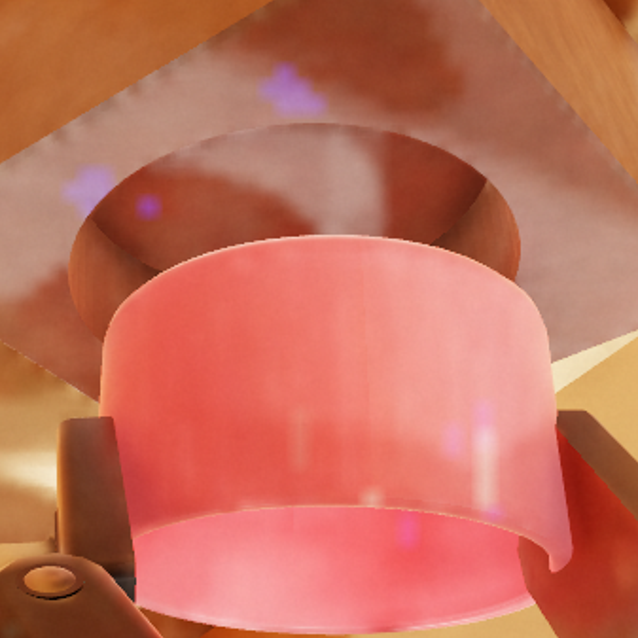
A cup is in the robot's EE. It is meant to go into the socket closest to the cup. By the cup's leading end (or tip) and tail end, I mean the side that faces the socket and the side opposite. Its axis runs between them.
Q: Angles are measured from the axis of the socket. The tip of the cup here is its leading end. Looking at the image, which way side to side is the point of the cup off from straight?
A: Right
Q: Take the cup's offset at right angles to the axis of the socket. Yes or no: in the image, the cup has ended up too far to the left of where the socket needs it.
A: No
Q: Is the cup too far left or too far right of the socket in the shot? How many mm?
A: Right, 3 mm
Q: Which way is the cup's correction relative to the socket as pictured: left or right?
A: Left
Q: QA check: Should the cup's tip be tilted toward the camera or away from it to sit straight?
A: The tip should be tilted 9.7° away from the camera.
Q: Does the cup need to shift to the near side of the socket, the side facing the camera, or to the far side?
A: near
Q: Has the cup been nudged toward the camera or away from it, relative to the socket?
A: Away from it
